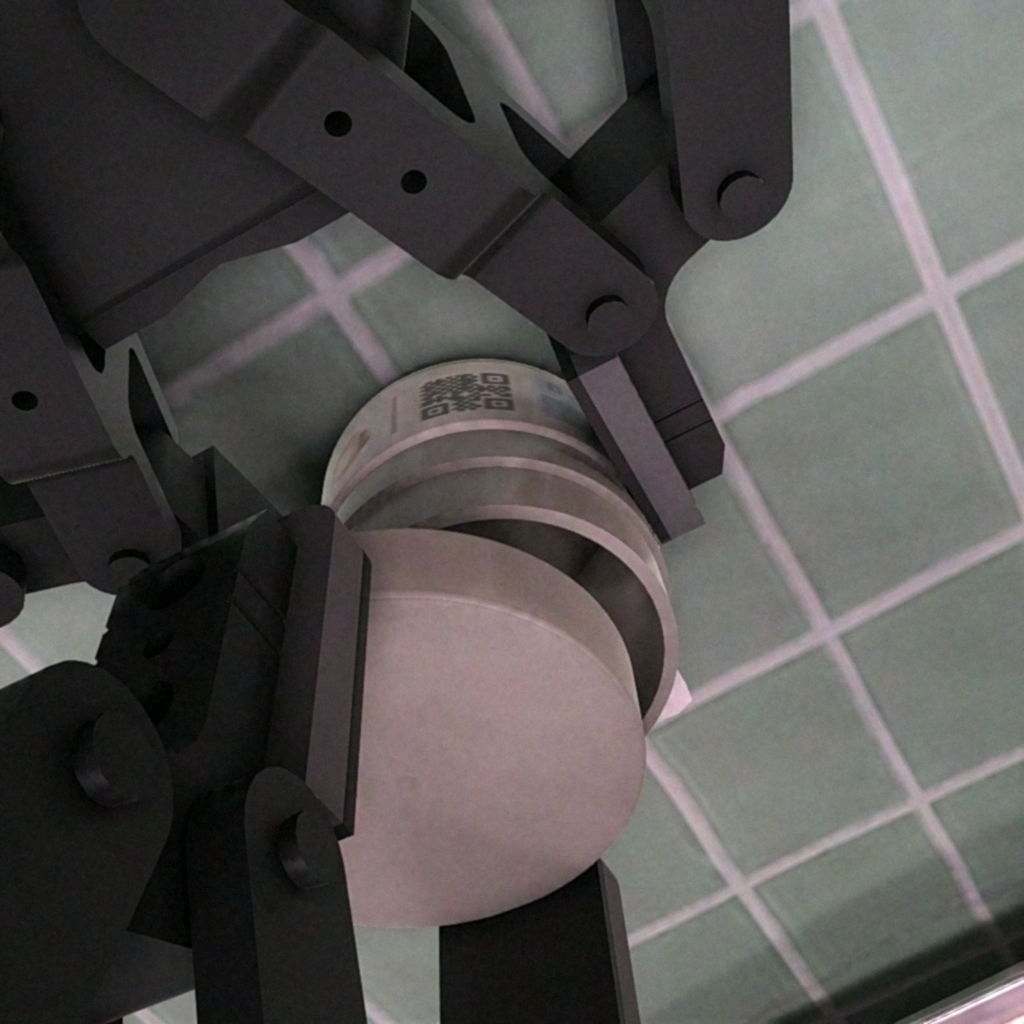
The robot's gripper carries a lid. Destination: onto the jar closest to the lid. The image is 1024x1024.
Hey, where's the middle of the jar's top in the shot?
[497, 667]
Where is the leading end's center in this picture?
[408, 708]
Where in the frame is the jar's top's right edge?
[680, 654]
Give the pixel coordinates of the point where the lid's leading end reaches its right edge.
[633, 697]
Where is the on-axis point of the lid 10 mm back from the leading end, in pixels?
[407, 773]
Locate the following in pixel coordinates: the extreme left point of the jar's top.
[310, 679]
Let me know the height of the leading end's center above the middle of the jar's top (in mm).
8
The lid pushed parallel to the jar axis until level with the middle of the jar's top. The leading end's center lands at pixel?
[408, 666]
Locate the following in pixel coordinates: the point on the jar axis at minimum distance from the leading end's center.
[502, 709]
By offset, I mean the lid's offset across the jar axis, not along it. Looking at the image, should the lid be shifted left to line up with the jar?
No
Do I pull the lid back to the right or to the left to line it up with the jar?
right
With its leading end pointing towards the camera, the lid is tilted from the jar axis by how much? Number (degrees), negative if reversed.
+7.0
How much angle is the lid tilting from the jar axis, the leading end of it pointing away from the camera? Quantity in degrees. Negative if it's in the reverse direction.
-7.0
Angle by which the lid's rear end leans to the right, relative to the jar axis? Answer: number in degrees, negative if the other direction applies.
-1.4
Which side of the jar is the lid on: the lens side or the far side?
the lens side
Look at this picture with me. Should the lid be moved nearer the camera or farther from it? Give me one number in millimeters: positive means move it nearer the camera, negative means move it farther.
-1 mm
